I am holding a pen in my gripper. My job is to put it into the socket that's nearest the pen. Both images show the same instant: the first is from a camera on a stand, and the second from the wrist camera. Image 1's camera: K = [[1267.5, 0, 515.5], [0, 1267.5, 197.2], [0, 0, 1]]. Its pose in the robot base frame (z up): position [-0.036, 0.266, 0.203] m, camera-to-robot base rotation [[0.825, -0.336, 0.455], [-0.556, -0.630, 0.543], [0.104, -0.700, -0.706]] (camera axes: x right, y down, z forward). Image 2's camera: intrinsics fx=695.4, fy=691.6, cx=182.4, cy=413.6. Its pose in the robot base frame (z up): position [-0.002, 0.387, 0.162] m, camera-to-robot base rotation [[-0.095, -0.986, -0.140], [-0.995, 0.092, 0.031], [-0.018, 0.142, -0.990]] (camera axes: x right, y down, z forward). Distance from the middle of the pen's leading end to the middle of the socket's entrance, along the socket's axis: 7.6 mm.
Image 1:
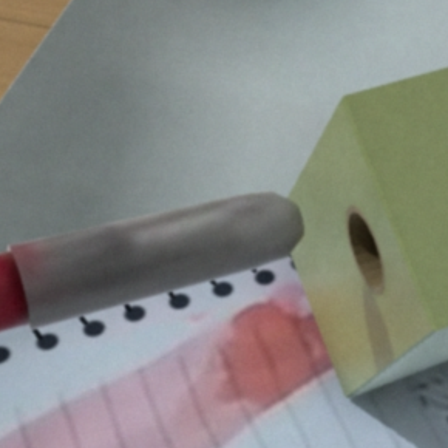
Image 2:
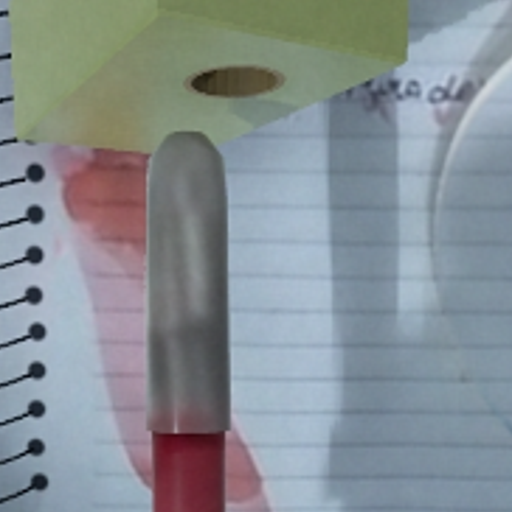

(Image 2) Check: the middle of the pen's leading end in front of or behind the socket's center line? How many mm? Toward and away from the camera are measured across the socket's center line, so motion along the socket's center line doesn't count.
in front, 4 mm
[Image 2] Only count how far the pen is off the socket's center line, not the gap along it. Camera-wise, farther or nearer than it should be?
Nearer
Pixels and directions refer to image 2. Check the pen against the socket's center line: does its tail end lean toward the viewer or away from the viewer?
toward
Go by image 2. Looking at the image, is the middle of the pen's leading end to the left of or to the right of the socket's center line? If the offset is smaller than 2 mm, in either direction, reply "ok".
left
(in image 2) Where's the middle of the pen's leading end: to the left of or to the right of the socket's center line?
left
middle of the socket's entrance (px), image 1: (365, 250)
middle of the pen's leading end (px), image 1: (300, 218)
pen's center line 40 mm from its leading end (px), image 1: (23, 286)
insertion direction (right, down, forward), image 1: [0.87, -0.29, 0.41]
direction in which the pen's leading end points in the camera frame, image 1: [0.86, -0.22, 0.46]
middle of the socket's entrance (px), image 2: (234, 82)
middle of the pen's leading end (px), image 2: (186, 133)
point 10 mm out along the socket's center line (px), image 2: (234, 157)
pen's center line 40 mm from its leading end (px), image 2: (188, 425)
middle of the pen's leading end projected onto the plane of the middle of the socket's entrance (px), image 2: (185, 75)
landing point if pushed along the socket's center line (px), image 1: (346, 204)
